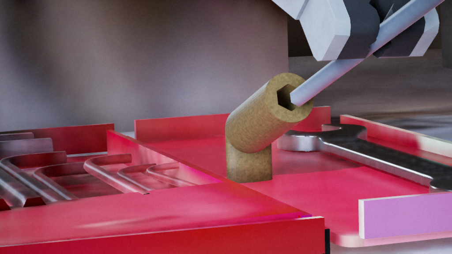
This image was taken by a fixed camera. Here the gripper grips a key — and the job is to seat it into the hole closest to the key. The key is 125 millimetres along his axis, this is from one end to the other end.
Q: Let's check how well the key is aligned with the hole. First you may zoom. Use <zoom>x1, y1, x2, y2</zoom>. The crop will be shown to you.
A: <zoom>240, 50, 340, 150</zoom>
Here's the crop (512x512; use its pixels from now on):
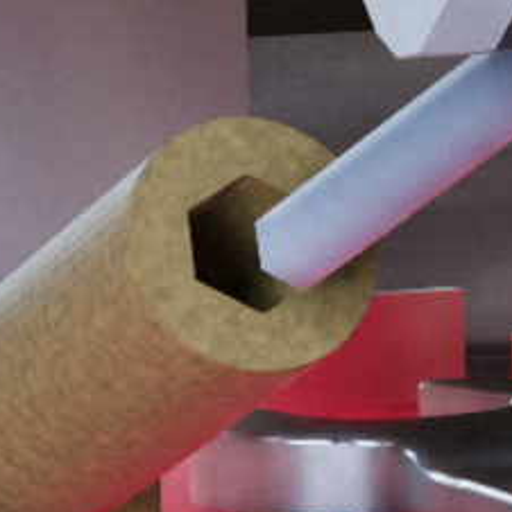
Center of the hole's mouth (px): (254, 243)
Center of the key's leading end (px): (296, 245)
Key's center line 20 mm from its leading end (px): (428, 148)
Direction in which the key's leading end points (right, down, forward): [-0.36, 0.28, 0.89]
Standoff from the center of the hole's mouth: 6.1 mm
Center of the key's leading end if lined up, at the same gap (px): (287, 217)
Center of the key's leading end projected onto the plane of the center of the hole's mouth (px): (263, 270)
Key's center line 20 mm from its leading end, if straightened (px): (410, 157)
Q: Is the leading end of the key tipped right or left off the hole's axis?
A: Left
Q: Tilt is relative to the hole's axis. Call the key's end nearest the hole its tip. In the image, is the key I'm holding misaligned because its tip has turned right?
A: No
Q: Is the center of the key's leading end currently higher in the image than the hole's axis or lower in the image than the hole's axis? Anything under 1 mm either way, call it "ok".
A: Lower
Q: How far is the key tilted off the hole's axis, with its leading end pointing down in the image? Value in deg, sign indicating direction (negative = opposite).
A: 2
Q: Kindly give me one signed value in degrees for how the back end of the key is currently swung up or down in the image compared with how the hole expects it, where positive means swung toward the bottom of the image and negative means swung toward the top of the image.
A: -2°
